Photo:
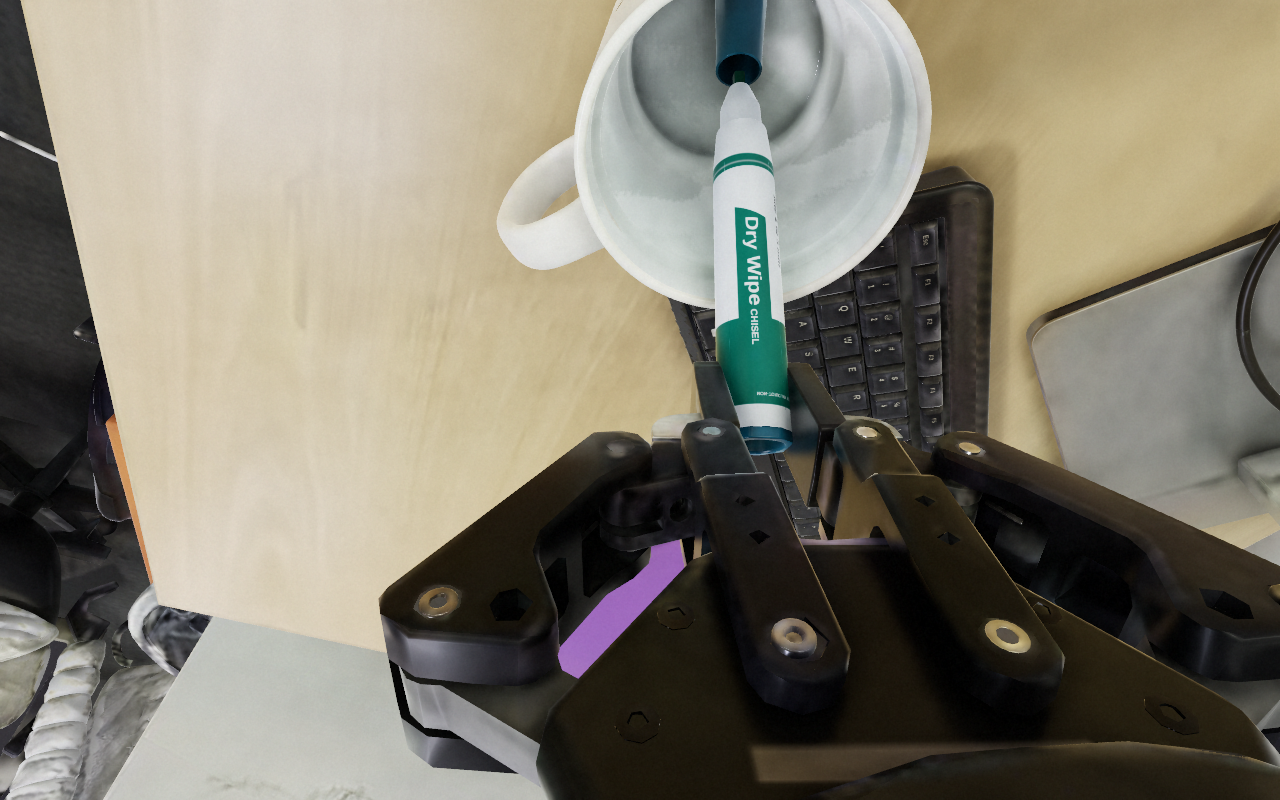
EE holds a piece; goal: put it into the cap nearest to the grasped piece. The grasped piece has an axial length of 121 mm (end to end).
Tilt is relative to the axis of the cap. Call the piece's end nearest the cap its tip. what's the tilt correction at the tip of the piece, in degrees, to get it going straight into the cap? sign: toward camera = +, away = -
+2°
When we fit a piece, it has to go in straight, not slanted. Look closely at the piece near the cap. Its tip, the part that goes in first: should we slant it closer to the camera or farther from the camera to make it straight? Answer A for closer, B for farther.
A
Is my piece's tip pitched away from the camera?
Yes.
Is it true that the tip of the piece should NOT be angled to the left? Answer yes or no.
yes
